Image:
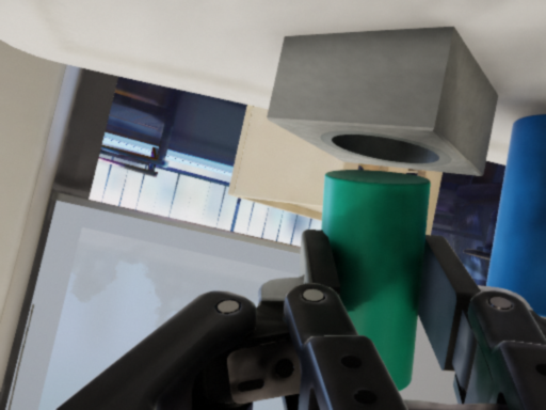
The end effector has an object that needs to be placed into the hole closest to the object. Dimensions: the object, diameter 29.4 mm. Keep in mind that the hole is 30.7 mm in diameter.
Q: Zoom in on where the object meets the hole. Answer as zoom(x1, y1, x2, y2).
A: zoom(220, 100, 530, 410)
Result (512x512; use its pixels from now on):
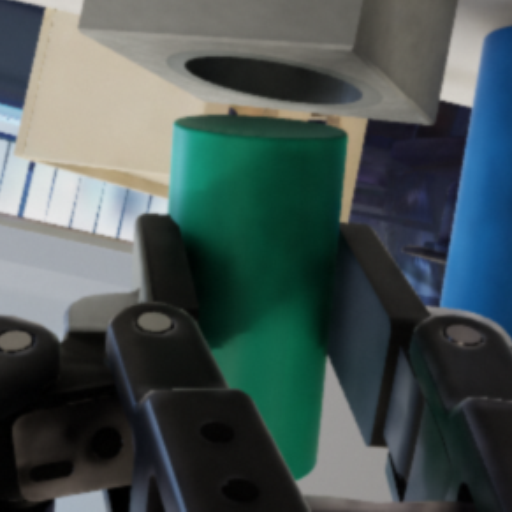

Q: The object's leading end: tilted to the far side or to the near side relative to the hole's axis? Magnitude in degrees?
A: near side, 16 degrees

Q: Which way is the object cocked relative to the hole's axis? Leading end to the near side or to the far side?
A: near side

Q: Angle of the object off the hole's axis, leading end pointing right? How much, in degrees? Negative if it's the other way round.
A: -7
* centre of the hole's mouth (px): (271,81)
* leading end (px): (259,125)
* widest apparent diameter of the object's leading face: 175 px
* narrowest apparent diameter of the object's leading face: 21 px
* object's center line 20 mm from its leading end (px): (250,239)
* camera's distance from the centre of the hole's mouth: 17.0 cm
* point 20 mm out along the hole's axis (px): (249,194)
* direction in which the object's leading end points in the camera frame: [0.05, -0.98, -0.18]
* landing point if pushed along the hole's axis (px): (269,78)
